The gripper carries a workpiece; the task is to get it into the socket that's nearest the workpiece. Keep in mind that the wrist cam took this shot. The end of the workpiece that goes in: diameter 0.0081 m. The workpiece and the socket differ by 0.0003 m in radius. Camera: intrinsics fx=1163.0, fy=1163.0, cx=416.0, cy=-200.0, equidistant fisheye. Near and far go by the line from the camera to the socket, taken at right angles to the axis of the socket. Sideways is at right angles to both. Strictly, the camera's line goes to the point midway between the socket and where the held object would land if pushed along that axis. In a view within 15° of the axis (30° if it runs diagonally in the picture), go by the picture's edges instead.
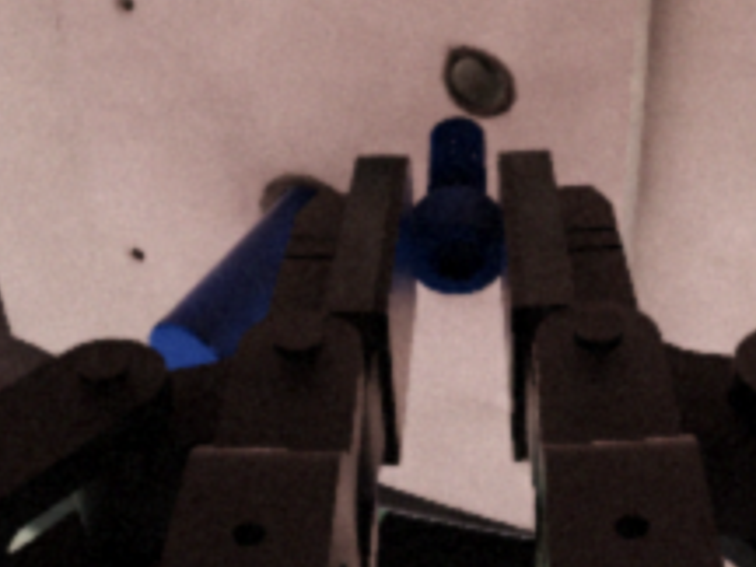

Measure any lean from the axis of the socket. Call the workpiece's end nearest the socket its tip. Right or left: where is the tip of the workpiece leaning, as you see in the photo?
left

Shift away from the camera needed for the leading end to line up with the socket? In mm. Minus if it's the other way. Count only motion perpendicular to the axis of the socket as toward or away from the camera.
-1.4
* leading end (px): (457, 137)
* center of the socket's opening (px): (477, 83)
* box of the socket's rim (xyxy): [451, 57, 503, 107]
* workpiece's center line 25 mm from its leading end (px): (456, 245)
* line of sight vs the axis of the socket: 37 degrees
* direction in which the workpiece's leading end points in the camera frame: [0.03, -0.31, 0.95]
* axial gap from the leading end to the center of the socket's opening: 11.6 mm
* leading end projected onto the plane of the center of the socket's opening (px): (486, 99)
